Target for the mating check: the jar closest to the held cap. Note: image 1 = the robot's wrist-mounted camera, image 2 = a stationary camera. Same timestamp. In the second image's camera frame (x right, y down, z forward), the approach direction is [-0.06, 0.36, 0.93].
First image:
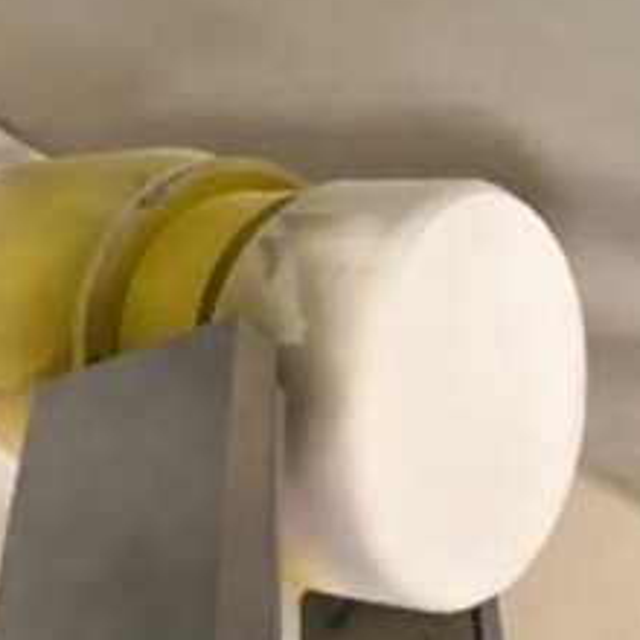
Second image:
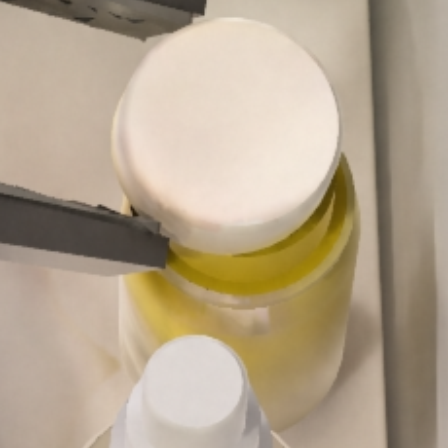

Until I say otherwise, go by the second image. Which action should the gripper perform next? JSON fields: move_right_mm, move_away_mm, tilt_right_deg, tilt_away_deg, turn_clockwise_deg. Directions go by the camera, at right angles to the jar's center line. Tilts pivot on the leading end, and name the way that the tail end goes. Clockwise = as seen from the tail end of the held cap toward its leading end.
{"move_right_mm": 3.4, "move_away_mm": -1.2, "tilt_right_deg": -6, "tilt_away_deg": 7, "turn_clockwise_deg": 0}
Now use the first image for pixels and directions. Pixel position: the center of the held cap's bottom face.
(338, 386)
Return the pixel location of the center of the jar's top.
(321, 348)
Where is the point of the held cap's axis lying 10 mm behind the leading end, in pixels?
(446, 395)
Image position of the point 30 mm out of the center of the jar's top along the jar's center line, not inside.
(628, 385)
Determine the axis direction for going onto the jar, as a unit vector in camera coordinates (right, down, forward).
[-0.68, -0.05, 0.73]
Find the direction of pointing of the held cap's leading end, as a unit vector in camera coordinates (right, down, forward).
[-0.79, -0.02, 0.62]
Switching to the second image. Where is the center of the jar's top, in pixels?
(245, 170)
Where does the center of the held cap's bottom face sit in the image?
(222, 147)
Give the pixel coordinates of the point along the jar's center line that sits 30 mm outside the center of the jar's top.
(251, 90)
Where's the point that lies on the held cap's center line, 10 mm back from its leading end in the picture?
(230, 130)
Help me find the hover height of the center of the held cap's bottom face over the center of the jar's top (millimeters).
5.2 mm
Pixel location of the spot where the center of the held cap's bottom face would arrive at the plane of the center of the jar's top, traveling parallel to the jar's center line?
(221, 160)
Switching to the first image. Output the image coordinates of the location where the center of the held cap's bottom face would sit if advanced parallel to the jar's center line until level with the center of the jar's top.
(295, 379)
